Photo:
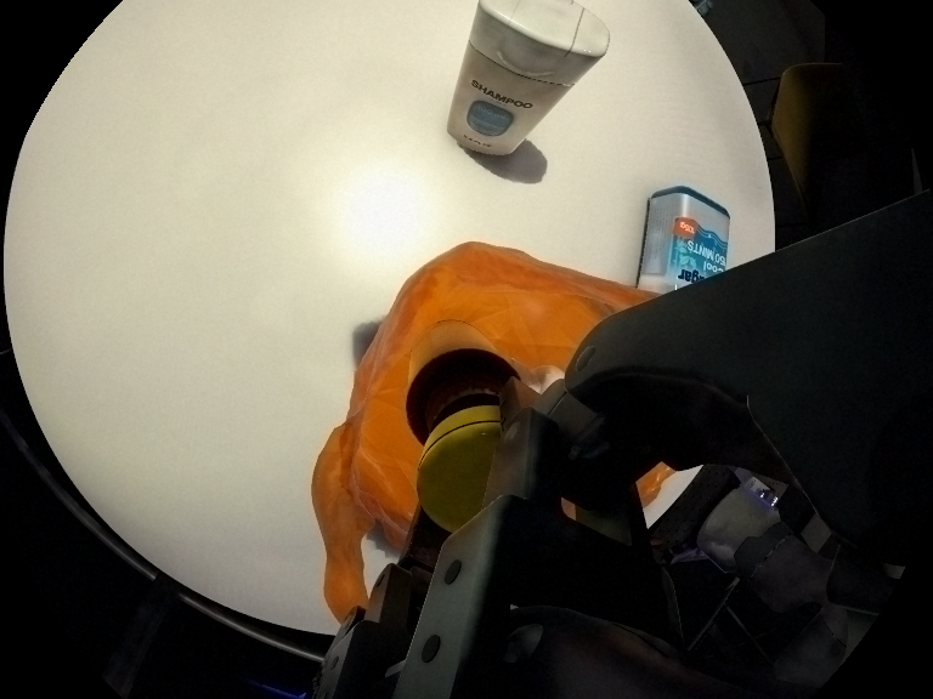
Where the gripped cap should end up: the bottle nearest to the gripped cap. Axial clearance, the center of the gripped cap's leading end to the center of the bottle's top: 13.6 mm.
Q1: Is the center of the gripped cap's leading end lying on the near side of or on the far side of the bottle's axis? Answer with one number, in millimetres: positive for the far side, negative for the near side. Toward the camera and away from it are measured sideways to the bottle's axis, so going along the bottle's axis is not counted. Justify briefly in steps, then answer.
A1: Leading end at (486, 463), bottle at (478, 437)
Gap along the axis ≈ 13.6 mm
Pushed straight on, it lands at (479, 442)
Its miss has a component of 5.1 px to the far side
Scale that way ≈ 2.5 px/mm
Offset = 5.1 / 2.5 = 2.0 mm
=> 2.0

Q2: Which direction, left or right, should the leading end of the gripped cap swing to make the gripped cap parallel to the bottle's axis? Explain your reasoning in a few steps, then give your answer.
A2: Leading end at (486, 463)
10 mm back along its center line: (488, 483)
If it were straight, that would be at (493, 482)
The difference has a component of 4.9 px left
At about 3.56 px/mm, that's 4.9 / 3.56 = 1.4 mm
Its back end leans asin(1.4 / 10) = 8° that way, so its leading end points right
=> Left

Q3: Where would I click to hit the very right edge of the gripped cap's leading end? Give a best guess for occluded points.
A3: (549, 444)

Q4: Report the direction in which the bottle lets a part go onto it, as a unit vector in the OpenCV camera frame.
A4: [-0.14, -0.23, 0.96]

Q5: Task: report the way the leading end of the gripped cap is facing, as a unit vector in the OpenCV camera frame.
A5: [0.00, -0.25, 0.97]

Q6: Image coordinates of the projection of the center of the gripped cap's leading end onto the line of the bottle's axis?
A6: (485, 458)
